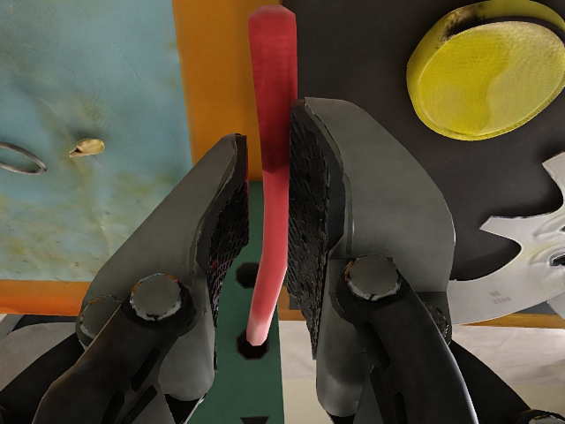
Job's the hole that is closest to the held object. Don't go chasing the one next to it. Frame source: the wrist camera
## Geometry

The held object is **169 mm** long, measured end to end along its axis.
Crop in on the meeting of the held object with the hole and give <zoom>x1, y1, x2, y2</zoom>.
<zoom>210, 290, 310, 390</zoom>
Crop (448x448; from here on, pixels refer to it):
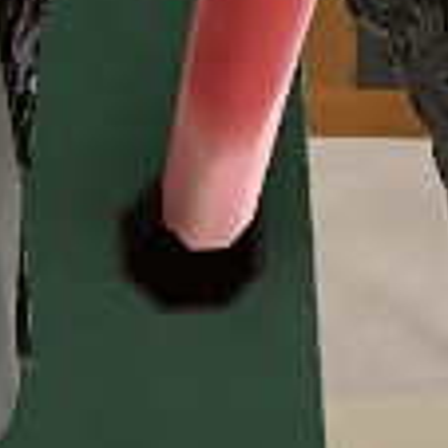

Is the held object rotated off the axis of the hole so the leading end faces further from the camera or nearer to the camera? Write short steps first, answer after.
If it were straight, the held object would be seen about 24° from end-on
It's seen about 18° from end-on
Its tail end leans 24 - 18 = 6° nearer to the camera, so its leading end points further from the camera
Answer: further

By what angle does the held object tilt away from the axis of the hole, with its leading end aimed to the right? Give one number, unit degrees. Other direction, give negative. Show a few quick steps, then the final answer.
Leading end at (207, 203)
30 mm back along its center line: (211, 91)
If it were straight, that would be at (212, 58)
The difference has a component of 0.2 px to the right
At about 11.63 px/mm, that's 0.2 / 11.63 = 0.0 mm
Its tail end leans asin(0.0 / 30) = 0° that way
Answer: 0

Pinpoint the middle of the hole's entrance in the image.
(190, 241)

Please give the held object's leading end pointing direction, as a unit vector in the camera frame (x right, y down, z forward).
[-0.05, 0.51, 0.86]

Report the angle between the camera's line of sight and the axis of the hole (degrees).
24°

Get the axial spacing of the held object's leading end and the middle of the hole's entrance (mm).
8.9 mm

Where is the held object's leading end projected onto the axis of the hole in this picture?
(191, 203)

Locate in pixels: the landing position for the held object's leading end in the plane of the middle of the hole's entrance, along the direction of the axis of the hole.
(206, 241)
